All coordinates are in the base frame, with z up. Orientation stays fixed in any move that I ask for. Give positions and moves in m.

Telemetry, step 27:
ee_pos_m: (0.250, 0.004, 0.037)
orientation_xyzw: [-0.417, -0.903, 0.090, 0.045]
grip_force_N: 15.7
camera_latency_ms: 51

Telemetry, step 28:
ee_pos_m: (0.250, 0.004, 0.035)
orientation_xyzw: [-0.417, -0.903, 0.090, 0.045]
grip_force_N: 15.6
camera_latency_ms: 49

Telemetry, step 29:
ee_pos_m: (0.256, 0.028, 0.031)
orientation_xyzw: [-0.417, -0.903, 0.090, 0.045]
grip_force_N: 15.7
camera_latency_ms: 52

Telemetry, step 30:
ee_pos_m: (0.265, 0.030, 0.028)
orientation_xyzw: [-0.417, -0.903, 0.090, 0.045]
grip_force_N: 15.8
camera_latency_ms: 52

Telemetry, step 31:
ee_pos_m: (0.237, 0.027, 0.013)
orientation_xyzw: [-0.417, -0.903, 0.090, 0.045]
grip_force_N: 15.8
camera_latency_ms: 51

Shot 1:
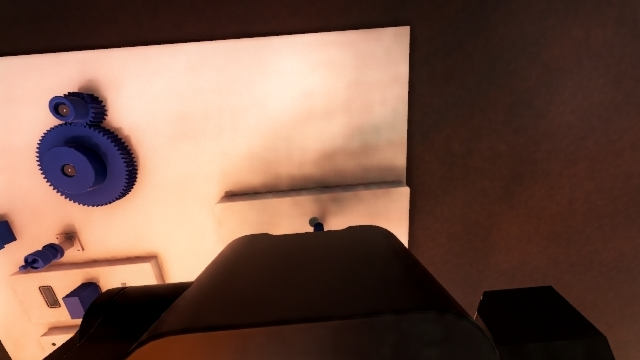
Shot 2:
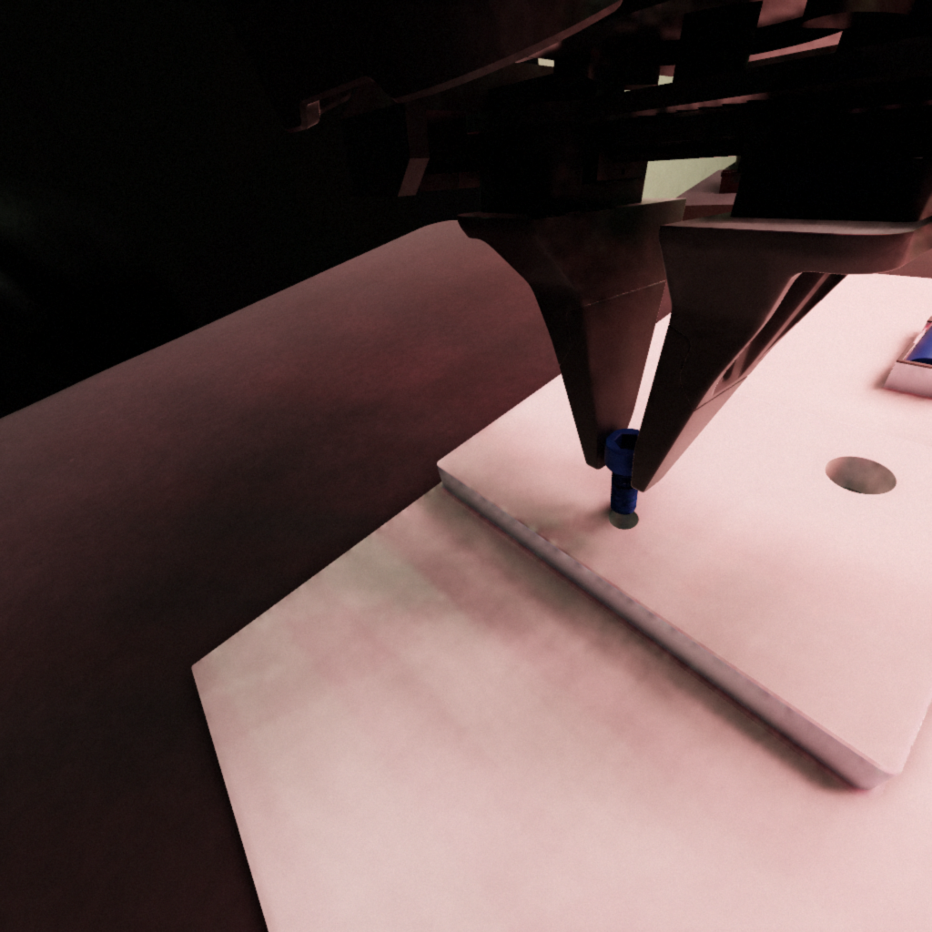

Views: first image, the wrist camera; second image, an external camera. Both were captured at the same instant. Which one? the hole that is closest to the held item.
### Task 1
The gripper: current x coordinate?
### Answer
0.237
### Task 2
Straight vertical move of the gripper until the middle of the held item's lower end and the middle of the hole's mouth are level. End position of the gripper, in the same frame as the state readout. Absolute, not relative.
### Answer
(0.237, 0.027, 0.013)
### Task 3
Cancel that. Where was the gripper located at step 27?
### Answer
(0.250, 0.004, 0.037)
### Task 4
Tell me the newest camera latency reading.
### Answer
51 ms
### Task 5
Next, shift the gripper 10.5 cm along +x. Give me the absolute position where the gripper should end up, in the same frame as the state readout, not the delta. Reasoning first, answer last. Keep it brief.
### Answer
Now at (0.237, 0.027, 0.013)
Move by (0.105, 0.000, 0.000)
x: 0.237 + 0.105 = 0.342
y: 0.027 + 0.000 = 0.027
z: 0.013 + 0.000 = 0.013
So: (0.342, 0.027, 0.013)
